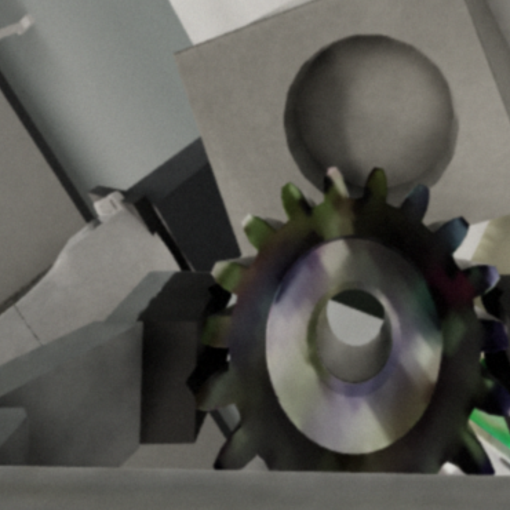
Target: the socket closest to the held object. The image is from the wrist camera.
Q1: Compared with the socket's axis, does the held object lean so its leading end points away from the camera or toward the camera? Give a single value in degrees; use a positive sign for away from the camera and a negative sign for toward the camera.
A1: 29

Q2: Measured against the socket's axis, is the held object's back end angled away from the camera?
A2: No

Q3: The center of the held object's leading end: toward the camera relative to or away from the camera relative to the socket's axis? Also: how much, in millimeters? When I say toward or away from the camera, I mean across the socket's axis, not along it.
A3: Away, 28.2 mm

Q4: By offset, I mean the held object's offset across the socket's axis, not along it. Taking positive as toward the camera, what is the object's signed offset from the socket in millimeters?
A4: -28.2 mm
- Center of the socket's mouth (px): (368, 122)
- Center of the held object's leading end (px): (355, 309)
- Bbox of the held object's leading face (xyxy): [235, 182, 476, 475]
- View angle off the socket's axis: 15°
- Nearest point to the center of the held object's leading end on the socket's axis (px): (351, 169)
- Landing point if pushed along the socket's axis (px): (372, 219)
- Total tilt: 29°
